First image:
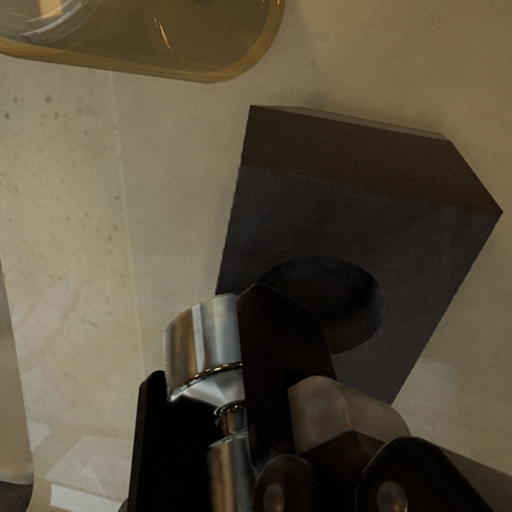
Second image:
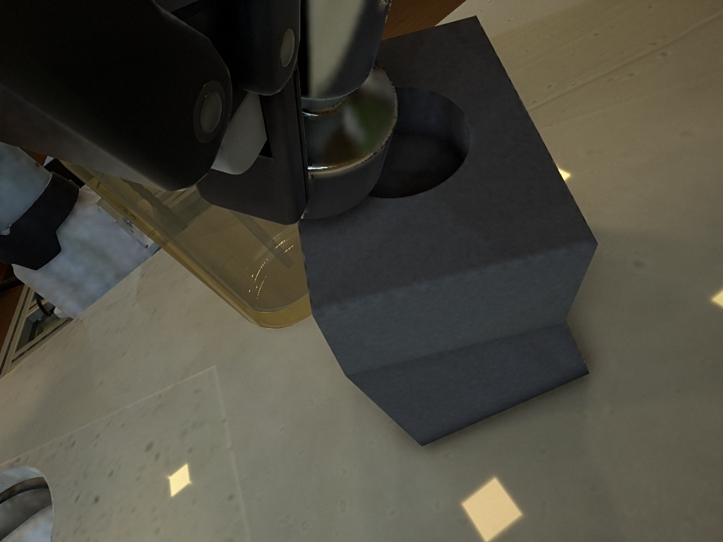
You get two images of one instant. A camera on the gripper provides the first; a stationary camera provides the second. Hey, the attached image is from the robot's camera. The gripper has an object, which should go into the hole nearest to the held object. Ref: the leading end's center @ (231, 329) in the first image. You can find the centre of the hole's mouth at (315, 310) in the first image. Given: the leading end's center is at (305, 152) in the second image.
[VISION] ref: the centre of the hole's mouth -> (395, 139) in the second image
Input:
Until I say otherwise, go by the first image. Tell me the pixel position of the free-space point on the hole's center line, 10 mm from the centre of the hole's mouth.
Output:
(318, 338)

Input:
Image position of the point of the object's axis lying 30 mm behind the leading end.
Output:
(251, 452)

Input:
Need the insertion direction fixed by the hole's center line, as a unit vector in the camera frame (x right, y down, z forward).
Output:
[0.11, -0.53, 0.84]

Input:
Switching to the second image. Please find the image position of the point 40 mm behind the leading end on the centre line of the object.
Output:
(317, 3)

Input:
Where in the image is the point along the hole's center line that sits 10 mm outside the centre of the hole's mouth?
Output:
(391, 107)

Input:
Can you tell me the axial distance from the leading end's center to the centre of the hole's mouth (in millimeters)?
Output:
8.0 mm

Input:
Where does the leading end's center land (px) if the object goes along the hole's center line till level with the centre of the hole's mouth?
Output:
(313, 175)

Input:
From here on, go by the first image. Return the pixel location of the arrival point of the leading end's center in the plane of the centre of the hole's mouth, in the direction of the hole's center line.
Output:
(234, 307)

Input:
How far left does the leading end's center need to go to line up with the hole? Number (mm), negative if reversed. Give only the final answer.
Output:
-22.3

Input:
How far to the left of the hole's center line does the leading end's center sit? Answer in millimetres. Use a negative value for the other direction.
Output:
22.3

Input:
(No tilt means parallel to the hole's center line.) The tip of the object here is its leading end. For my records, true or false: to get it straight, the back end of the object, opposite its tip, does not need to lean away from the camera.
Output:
True

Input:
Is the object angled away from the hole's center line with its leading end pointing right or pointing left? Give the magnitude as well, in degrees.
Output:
left, 13°

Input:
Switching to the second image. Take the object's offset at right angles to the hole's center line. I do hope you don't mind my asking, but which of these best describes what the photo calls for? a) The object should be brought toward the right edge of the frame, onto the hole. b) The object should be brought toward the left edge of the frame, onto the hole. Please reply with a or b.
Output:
a
